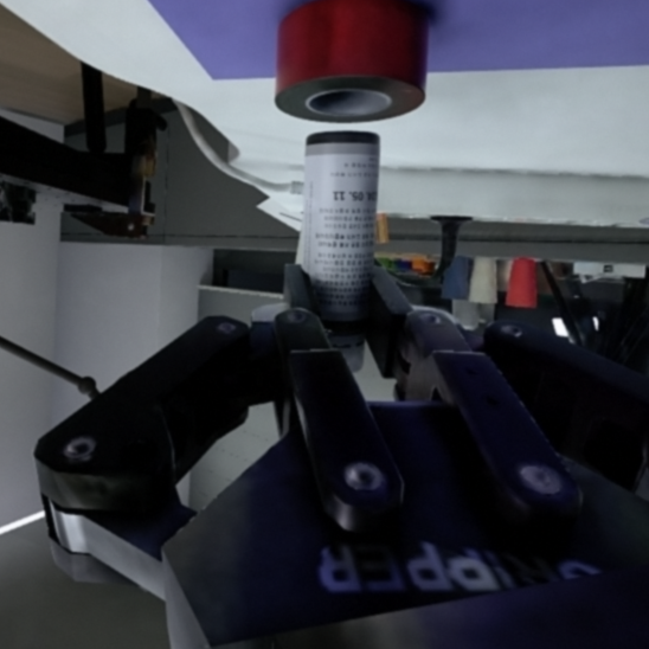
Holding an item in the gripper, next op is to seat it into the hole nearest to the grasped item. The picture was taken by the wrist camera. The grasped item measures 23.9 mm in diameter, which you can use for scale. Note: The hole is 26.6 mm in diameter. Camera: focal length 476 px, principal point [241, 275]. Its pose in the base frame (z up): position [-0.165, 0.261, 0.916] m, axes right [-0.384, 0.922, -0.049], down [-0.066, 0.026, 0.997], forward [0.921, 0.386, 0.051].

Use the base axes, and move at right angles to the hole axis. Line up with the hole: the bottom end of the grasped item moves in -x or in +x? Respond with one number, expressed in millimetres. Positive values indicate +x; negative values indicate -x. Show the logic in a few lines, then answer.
Move right ≈ 1.0 mm, along [-0.56, 0.83, 0.00]
Move away from the camera ≈ 16.4 mm, along [0.83, 0.56, 0.00]
x: 1.0 × -0.56 + 16.4 × 0.83 = 13.1 mm
So: 13.1
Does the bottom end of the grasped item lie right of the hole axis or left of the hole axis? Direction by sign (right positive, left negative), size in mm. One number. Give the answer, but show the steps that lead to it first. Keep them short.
Leading end at [342, 134], hole at [347, 103]
Gap along the axis ≈ 14.7 mm
Pushed straight in, it lands at [345, 87]
Its miss has a component of 3.1 px left
Scale that way ≈ 3.03 px/mm
Offset = 3.1 / 3.03 = 1.0 mm
So: -1.0
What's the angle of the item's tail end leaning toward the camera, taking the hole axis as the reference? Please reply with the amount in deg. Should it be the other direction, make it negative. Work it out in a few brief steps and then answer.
If it were straight, the item would be seen about 76° from end-on
It's seen about 84° from end-on
Its tail end leans 84 - 76 = 8° away from the camera, so its leading end points toward the camera
So: -8
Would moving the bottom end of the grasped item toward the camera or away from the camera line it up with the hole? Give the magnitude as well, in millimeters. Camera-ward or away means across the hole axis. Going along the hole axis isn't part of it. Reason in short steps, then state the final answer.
Leading end at [342, 134], hole at [347, 103]
Gap along the axis ≈ 14.7 mm
Pushed straight in, it lands at [345, 87]
Its miss has a component of 16.0 px toward the camera
Scale that way ≈ 0.98 px/mm
Offset = 16.0 / 0.98 = 16.3 mm
So: Away, 16.3 mm
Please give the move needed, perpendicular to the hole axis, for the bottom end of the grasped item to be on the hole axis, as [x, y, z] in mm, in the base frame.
[13.0, 10.0, 0.0]
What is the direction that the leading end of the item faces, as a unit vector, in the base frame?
[-0.10, -0.08, -0.99]
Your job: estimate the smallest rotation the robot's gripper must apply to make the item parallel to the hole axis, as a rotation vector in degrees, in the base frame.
[5, -6, 0]
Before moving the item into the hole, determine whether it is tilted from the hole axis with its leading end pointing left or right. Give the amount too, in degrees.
Left, 1°
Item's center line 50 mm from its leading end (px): [335, 286]
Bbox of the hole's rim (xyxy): [309, 90, 387, 114]
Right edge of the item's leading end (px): [380, 133]
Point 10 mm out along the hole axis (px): [346, 132]
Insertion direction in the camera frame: [0.05, -1.00, -0.05]
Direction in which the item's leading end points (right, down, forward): [0.01, -0.98, -0.18]
